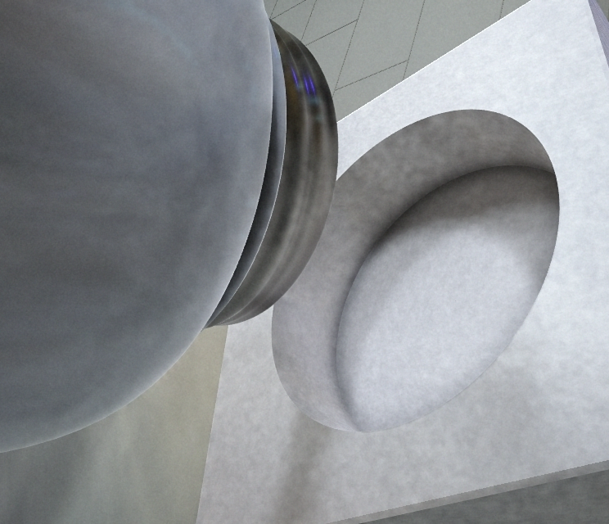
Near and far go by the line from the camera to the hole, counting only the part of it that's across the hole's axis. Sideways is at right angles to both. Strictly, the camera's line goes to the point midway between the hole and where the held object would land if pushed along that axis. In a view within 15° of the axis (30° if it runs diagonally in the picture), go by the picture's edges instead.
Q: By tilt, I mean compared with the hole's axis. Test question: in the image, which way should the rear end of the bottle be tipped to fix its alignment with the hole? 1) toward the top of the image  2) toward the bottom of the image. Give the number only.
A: 1
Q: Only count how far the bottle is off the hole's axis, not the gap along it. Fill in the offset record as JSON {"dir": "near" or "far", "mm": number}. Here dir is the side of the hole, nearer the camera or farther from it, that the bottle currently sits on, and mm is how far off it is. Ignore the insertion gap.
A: {"dir": "far", "mm": 7.6}
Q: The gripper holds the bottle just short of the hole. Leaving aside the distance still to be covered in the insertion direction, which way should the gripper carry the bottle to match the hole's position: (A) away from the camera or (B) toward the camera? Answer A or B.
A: B
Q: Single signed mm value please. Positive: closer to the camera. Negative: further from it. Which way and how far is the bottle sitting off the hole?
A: -7.6
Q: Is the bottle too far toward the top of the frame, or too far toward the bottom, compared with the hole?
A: Too far toward the bottom
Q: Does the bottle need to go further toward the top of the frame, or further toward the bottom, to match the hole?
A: Further toward the top
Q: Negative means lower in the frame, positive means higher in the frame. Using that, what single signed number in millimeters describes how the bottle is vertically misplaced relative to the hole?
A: -6.4 mm
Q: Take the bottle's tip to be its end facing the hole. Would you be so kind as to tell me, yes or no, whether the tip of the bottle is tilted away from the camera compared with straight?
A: Yes
